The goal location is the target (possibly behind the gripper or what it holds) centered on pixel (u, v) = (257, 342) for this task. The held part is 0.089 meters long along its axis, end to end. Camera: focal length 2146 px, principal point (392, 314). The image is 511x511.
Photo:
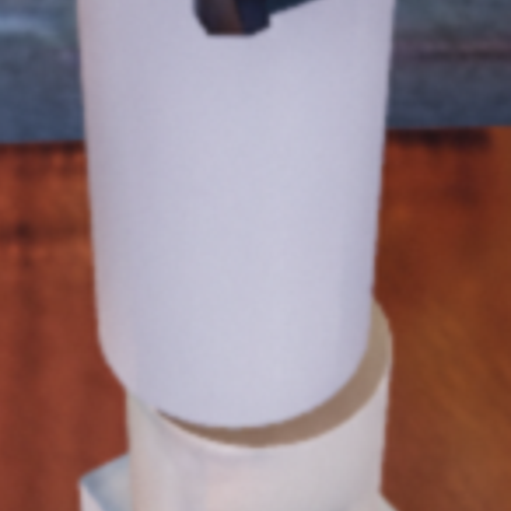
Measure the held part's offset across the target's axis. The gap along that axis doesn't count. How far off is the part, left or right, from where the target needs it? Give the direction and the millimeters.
2.6 mm left

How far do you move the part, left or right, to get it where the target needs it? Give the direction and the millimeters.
2.6 mm right

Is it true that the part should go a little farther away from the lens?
No

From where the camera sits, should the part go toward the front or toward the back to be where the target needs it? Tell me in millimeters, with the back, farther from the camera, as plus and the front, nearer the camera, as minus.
-2.2 mm
